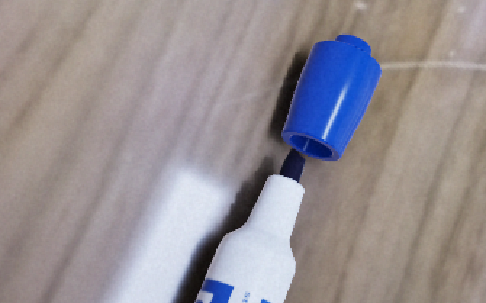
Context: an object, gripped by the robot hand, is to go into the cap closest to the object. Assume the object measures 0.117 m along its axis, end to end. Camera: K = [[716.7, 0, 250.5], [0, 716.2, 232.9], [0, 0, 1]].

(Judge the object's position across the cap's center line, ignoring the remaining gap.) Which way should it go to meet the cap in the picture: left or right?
Right
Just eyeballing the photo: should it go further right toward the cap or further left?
It should go further right.
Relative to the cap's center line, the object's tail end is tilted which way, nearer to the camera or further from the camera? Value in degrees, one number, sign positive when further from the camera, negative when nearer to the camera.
-1
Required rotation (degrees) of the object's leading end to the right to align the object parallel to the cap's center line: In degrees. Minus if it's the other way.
1
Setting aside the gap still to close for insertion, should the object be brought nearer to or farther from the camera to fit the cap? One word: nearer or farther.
farther
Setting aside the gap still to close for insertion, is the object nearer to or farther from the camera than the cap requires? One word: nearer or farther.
nearer
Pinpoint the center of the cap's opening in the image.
(310, 147)
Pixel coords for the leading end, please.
(297, 148)
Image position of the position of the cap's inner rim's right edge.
(331, 155)
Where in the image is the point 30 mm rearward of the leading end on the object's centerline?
(249, 267)
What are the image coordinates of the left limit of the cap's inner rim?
(290, 138)
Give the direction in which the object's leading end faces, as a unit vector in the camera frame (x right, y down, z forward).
[0.37, -0.91, 0.20]
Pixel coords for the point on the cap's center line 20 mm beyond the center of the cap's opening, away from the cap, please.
(279, 222)
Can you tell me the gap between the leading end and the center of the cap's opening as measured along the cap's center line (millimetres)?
2.9 mm
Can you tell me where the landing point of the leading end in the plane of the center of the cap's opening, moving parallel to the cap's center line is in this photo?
(301, 137)
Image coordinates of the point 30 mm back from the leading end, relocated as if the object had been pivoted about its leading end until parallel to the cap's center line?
(247, 266)
